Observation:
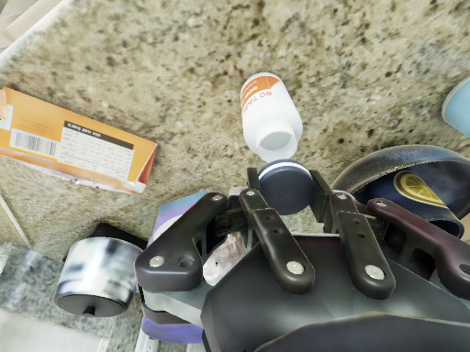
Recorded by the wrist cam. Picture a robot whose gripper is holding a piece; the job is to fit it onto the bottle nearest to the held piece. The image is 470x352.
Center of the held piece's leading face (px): (282, 182)
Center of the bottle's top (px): (277, 148)
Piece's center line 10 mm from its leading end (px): (284, 190)
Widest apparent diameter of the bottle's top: 40 px
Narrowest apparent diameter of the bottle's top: 31 px
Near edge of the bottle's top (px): (273, 131)
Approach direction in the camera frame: [-0.03, -0.67, 0.74]
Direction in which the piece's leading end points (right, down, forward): [0.03, -0.54, 0.84]
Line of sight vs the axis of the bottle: 37°
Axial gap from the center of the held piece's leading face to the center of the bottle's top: 29 mm
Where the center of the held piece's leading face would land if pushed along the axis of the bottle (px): (276, 158)
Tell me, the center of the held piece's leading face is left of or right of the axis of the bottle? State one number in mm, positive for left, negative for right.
3
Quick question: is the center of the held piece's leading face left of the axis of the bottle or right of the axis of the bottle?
Left
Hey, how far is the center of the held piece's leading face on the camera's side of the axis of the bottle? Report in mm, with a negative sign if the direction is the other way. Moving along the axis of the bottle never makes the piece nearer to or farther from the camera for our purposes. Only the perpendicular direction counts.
-10
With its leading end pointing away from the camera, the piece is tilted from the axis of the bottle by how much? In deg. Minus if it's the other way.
10
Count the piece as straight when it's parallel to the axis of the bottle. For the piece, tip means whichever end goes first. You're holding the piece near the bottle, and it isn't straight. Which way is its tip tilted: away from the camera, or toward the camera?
away
